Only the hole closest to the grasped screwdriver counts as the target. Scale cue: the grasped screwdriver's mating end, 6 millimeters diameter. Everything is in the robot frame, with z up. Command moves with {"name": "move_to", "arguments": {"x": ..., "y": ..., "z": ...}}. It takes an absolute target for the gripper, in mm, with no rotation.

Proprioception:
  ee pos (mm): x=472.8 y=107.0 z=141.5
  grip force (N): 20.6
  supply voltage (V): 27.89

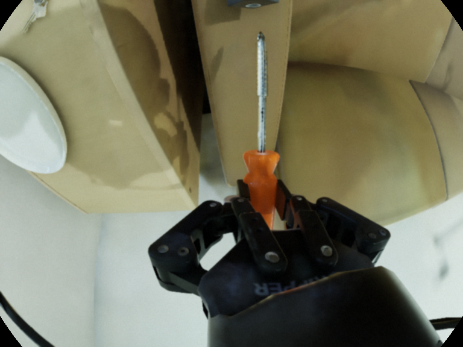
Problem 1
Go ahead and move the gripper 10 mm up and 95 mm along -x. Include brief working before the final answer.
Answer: Now at x=472.8 y=107.0 z=141.5
Move by x=-95.0 y=0.0 z=10.0
x: 472.8 - 95.0 = 377.8
y: 107.0 + 0.0 = 107.0
z: 141.5 + 10.0 = 151.5
Final answer: {"name": "move_to", "arguments": {"x": 377.8, "y": 107.0, "z": 151.5}}
